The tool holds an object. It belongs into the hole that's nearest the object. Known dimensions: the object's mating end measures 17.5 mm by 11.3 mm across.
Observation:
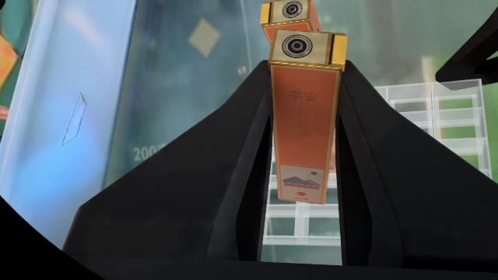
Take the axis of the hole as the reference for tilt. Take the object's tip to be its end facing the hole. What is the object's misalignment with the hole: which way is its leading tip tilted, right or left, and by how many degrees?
Left, 14 degrees
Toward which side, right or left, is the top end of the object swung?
right
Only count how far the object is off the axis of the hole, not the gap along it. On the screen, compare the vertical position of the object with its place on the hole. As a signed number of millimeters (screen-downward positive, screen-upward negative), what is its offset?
-4.1 mm
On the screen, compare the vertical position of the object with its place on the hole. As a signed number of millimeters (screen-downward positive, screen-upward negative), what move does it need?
+4.1 mm
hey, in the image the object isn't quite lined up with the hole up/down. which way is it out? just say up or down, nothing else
up
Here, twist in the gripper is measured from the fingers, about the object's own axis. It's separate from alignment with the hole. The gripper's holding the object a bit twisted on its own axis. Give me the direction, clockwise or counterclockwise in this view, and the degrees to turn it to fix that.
Counterclockwise, 6°
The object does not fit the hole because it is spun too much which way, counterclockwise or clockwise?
clockwise
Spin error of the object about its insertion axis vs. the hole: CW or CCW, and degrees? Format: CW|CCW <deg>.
CW 4
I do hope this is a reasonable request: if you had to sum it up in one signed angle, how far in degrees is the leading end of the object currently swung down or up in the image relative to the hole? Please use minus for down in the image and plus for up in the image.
-4°
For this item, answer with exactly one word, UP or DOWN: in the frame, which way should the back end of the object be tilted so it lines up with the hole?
DOWN
